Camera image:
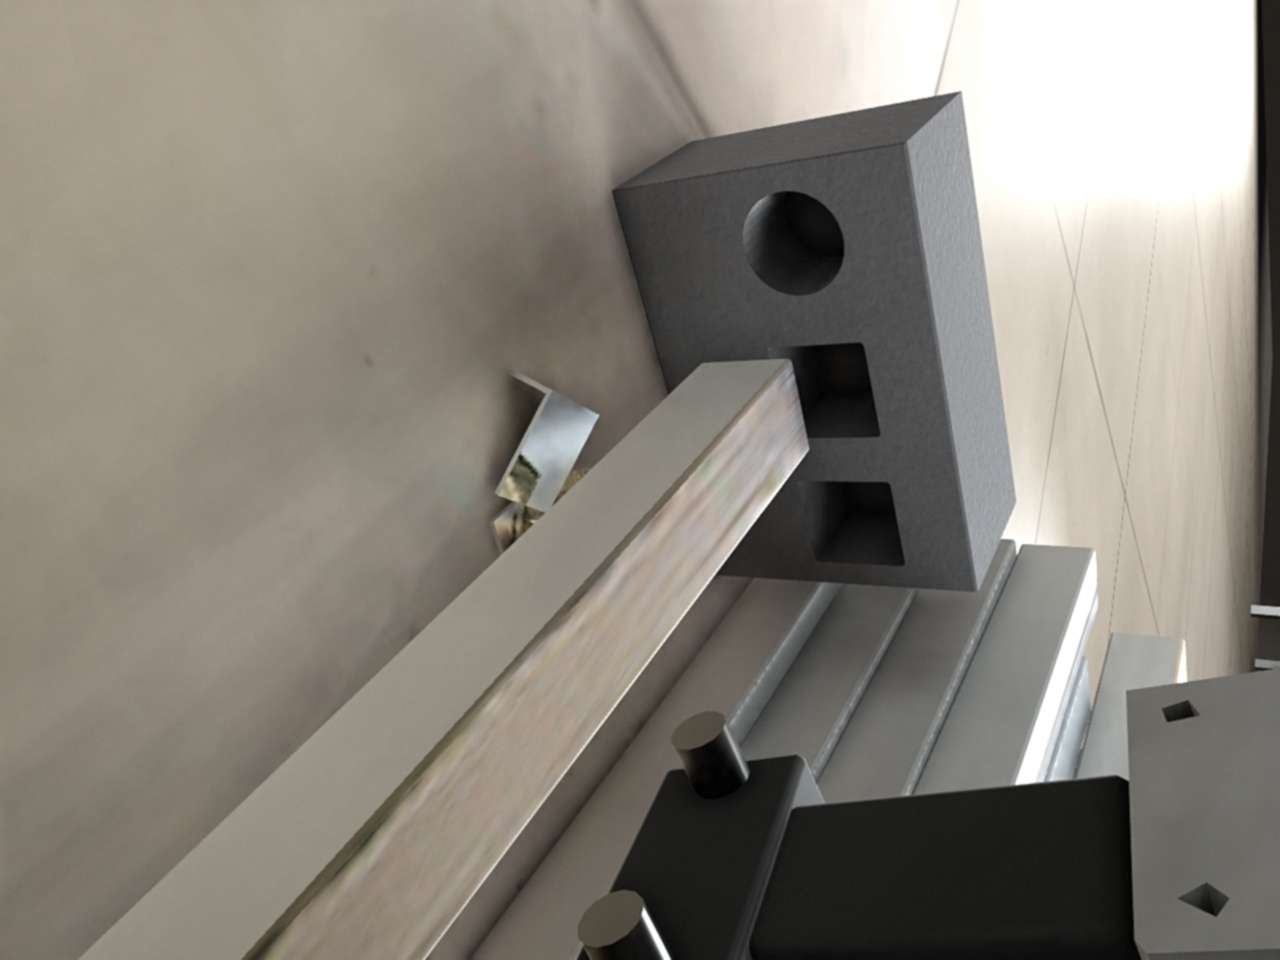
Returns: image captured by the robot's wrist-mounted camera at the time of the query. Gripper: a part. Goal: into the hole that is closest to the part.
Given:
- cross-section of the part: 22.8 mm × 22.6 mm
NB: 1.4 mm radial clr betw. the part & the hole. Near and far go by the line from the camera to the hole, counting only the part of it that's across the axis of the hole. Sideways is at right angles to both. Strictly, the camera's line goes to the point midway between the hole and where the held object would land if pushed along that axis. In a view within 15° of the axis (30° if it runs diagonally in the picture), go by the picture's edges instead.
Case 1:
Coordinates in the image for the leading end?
(754, 407)
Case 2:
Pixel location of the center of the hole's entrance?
(823, 392)
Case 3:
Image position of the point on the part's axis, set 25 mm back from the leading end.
(708, 458)
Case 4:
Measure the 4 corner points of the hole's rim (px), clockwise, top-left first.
(766, 348), (863, 342), (881, 437), (787, 438)
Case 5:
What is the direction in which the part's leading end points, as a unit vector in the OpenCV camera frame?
[0.47, -0.48, 0.74]
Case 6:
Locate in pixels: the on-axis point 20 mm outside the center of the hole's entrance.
(793, 429)
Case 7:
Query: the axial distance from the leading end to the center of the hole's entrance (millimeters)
28.1
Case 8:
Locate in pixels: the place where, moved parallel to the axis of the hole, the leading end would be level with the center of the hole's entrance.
(799, 355)
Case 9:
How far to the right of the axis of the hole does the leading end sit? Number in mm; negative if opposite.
-10.3
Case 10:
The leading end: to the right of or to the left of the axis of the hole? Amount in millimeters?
10.3 mm left
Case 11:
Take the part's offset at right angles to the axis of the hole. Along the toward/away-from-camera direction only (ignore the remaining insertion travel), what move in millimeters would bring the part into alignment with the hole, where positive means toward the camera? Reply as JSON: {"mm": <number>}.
{"mm": -3.8}
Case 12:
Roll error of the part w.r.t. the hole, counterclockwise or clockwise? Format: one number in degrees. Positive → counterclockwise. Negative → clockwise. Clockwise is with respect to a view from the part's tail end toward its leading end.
-1
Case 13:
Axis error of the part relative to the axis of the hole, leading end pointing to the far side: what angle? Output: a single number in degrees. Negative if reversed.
1
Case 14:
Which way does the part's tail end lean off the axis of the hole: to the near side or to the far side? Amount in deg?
1 degree to the near side
